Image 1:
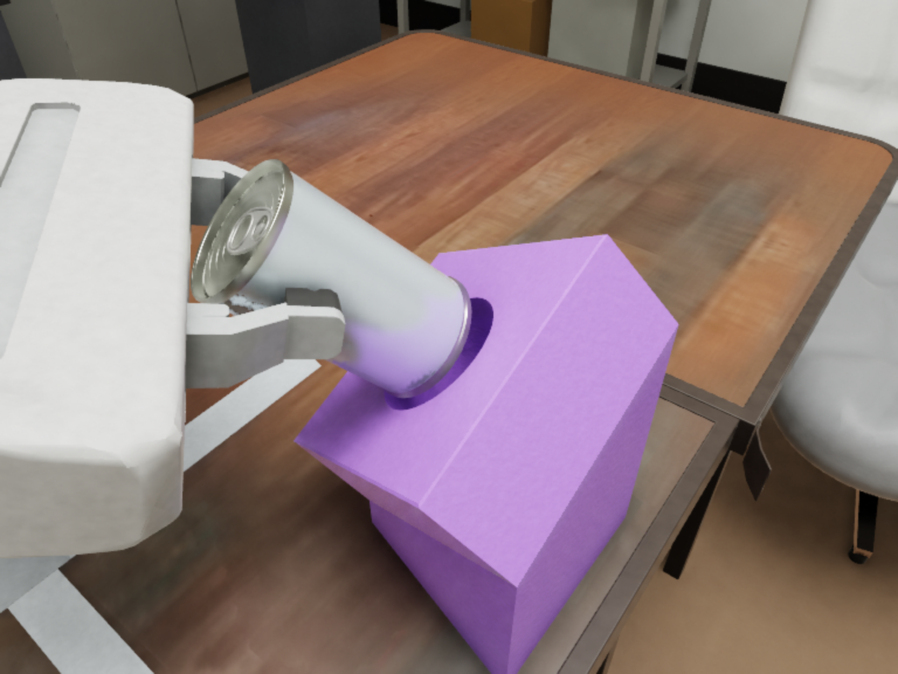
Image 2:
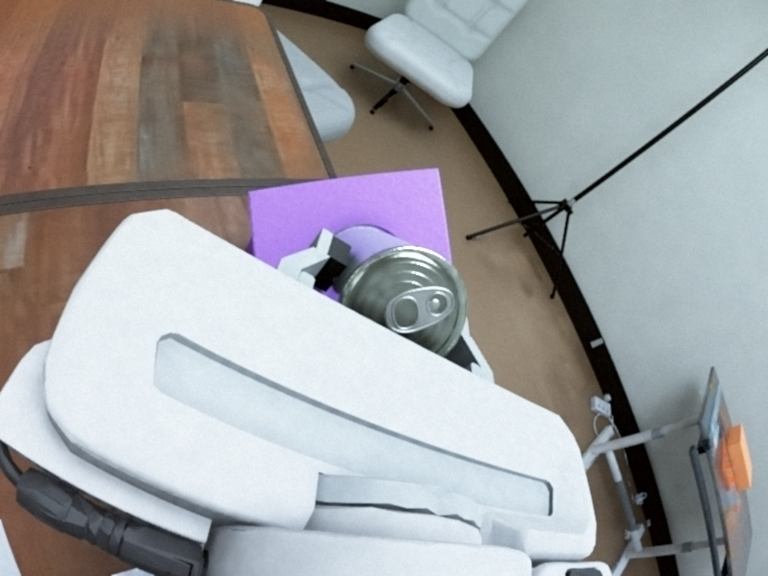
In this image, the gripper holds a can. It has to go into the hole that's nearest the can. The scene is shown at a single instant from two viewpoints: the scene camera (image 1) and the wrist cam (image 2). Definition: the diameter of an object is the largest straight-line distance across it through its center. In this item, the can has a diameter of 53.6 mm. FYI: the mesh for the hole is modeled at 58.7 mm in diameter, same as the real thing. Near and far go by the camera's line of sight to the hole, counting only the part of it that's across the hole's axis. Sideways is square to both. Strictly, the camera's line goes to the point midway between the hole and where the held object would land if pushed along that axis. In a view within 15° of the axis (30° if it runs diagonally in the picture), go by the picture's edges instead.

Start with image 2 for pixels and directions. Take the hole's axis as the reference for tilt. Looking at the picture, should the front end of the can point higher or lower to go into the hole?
lower

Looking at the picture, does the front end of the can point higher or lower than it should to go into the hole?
higher

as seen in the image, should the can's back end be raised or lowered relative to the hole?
it should be raised.

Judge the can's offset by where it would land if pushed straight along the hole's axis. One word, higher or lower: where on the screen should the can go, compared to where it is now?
lower

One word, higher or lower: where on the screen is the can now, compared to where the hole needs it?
higher

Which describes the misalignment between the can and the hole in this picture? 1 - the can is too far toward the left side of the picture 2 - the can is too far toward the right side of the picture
1

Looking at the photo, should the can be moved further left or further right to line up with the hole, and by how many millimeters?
Further right, 2 mm

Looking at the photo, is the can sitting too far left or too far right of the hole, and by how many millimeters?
Too far left, 2 mm

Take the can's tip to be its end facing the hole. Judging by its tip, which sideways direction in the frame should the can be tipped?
Right

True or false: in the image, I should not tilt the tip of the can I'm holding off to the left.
True

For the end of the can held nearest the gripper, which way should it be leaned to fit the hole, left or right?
left
